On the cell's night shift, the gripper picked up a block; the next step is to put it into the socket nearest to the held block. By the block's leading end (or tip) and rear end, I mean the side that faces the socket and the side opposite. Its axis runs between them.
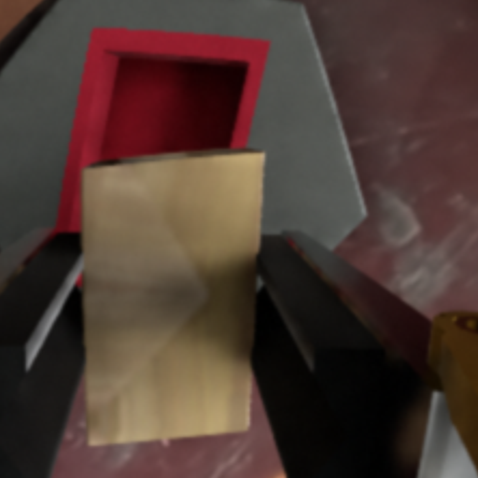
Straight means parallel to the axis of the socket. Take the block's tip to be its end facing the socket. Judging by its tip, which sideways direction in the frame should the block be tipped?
Right
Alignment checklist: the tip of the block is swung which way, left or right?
left
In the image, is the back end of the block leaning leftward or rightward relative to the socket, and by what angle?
Rightward, 10°
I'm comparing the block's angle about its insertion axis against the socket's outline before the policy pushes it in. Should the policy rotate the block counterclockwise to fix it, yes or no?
No.
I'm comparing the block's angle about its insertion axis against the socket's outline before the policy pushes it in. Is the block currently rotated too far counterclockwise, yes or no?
Yes.
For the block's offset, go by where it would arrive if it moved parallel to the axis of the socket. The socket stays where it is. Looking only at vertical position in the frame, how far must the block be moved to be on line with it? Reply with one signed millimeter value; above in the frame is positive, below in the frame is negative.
+21 mm
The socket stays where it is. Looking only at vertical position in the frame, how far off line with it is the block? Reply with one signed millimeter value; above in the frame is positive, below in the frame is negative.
-21 mm
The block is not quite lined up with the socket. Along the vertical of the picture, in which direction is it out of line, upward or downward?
Downward
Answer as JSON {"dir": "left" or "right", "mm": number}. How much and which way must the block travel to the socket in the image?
{"dir": "left", "mm": 9}
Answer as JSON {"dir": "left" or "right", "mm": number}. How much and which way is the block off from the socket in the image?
{"dir": "right", "mm": 9}
